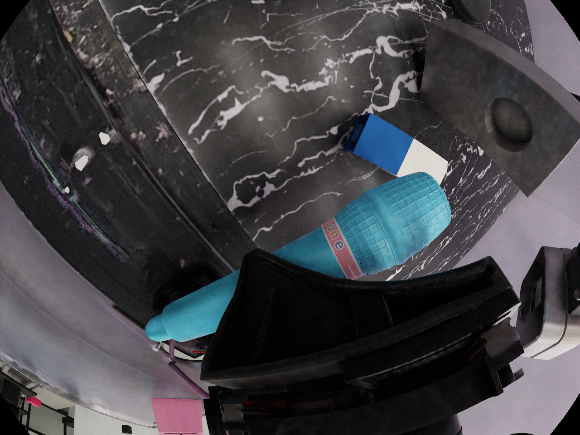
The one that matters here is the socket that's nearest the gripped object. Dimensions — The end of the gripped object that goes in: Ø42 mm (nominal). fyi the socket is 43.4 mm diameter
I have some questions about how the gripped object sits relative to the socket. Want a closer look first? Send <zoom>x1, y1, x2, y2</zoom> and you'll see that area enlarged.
<zoom>240, 10, 580, 350</zoom>
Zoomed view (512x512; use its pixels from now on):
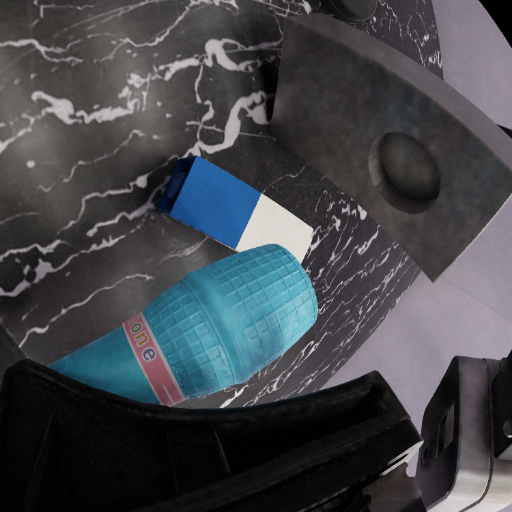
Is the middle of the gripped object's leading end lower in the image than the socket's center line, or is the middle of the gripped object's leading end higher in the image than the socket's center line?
Lower
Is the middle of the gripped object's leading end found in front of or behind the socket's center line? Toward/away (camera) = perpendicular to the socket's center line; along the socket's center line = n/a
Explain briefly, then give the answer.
Leading end at (294, 282), socket at (403, 173)
Gap along the axis ≈ 93.1 mm
Pushed straight in, it lands at (391, 193)
Its miss has a component of 21.4 px away from the viewer
Scale that way ≈ 1.46 px/mm
Offset = 21.4 / 1.46 = 14.7 mm
Final answer: Behind
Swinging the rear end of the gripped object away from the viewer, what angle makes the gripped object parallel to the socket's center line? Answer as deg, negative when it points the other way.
-11
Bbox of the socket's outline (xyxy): [368, 131, 440, 214]
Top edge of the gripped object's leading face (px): (271, 244)
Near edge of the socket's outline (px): (426, 148)
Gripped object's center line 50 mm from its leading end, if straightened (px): (198, 356)
